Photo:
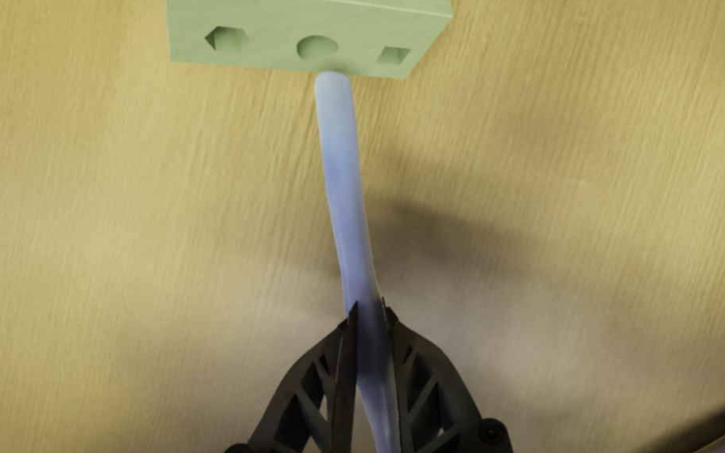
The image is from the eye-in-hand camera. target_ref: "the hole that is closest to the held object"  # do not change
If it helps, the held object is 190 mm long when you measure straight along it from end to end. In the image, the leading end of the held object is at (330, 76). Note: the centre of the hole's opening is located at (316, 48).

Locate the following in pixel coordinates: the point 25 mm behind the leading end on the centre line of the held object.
(338, 136)
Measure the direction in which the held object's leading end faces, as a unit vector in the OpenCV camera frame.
[-0.14, -0.97, 0.18]
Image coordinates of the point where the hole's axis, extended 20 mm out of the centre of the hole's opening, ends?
(323, 94)
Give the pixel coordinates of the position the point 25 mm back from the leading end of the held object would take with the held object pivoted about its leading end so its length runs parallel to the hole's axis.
(339, 137)
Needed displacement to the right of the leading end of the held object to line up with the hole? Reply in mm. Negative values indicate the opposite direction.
-3.8
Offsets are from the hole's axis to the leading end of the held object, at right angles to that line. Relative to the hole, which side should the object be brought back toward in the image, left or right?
Left
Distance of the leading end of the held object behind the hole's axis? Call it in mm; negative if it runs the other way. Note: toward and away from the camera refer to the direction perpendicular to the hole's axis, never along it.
-5.7
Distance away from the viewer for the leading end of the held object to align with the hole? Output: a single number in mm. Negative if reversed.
5.7
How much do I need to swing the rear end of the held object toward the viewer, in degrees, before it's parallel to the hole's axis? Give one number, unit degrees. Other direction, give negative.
-1
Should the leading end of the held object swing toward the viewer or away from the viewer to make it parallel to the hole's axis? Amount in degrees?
1° toward
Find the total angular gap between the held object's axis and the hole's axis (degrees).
1
